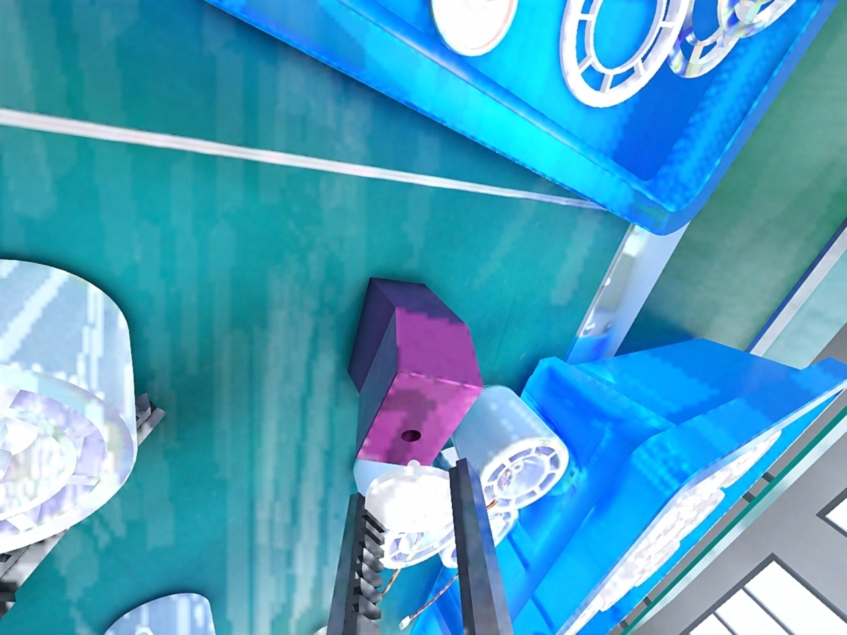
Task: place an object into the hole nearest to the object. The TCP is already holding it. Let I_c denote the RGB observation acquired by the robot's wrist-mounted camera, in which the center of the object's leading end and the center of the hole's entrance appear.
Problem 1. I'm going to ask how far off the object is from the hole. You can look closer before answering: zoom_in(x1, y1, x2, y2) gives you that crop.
zoom_in(350, 410, 470, 530)
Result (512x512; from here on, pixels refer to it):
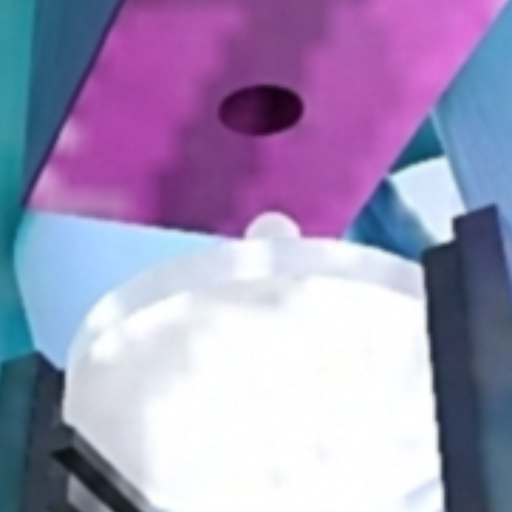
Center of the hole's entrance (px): [261, 110]
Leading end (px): [272, 224]
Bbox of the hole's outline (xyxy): [218, 85, 304, 135]
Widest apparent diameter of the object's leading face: 55 px
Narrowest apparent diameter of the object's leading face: 35 px
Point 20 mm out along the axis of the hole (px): [273, 332]
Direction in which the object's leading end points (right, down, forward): [-0.05, -0.54, 0.84]

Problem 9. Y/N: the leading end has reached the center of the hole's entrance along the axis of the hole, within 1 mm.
No
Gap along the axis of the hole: 9.7 mm
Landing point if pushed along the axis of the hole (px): [266, 123]
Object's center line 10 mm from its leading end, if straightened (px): [278, 341]

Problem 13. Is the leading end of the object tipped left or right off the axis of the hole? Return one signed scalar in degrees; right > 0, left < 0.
1

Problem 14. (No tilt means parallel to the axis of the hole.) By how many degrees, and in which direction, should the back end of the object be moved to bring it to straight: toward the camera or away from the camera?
6°, away from the camera

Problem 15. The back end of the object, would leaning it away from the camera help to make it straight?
Yes

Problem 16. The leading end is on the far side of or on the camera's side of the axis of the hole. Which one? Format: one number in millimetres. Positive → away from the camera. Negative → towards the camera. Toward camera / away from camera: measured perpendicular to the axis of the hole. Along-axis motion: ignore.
1.9

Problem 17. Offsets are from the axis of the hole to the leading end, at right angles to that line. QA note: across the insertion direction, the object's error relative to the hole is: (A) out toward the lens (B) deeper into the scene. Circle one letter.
B
